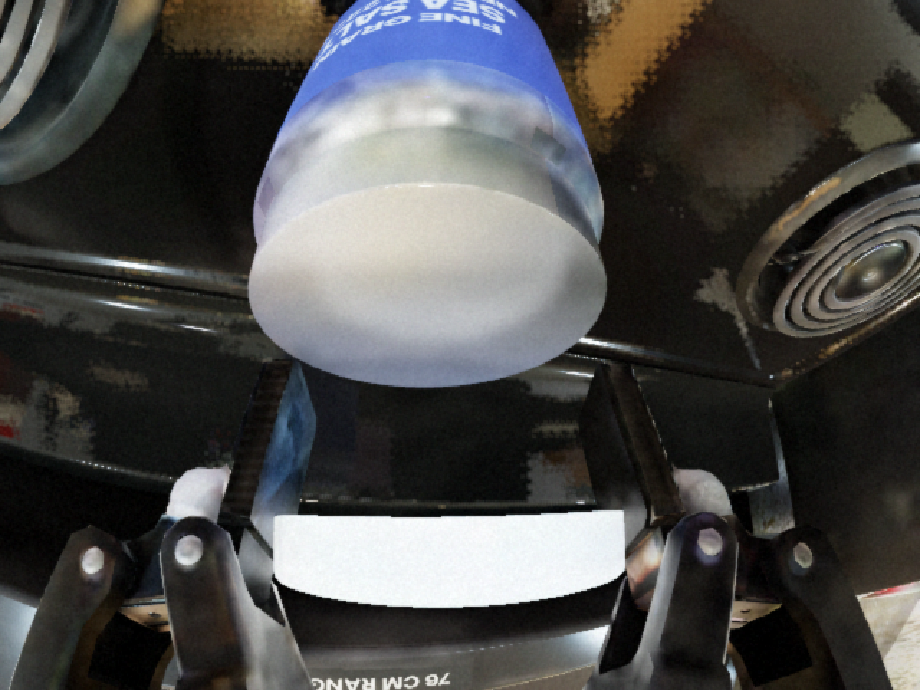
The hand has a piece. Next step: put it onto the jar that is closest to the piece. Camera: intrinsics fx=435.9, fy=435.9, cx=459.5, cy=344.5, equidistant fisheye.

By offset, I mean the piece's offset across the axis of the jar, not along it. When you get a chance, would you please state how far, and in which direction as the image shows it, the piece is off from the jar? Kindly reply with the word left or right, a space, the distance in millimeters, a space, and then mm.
right 2.9 mm
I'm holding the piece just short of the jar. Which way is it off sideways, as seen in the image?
Right.
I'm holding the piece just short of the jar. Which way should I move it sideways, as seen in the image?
Left.
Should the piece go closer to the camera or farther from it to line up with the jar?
Closer
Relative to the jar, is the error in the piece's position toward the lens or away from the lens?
Away from the lens
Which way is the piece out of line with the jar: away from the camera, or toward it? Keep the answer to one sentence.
It is out of line away from the camera.
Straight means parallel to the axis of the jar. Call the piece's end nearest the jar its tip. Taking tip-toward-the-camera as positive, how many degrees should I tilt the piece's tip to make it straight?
-3 degrees
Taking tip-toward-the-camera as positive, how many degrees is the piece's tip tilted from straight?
3 degrees
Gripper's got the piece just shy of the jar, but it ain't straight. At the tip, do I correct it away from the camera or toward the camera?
Away
